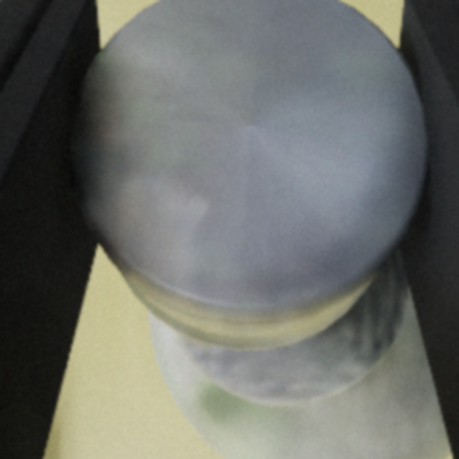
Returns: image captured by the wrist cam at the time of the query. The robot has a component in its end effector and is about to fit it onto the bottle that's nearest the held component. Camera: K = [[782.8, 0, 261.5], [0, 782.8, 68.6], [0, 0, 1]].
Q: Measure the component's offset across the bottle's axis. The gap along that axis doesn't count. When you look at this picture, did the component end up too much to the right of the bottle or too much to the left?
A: left
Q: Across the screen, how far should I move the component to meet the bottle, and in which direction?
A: 2.6 mm to the right
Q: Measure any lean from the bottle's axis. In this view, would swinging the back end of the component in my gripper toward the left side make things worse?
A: No
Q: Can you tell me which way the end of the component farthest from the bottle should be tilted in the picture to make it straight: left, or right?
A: Left
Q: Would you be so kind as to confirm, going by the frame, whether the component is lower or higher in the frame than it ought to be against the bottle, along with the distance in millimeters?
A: Higher, 6.2 mm
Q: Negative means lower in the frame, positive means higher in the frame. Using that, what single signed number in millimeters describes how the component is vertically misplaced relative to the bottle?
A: +6.2 mm
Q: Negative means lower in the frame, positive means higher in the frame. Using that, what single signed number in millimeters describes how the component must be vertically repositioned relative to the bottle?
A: -6.2 mm
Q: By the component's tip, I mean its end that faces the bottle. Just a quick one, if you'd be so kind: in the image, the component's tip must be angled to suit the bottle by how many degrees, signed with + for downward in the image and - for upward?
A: -7°
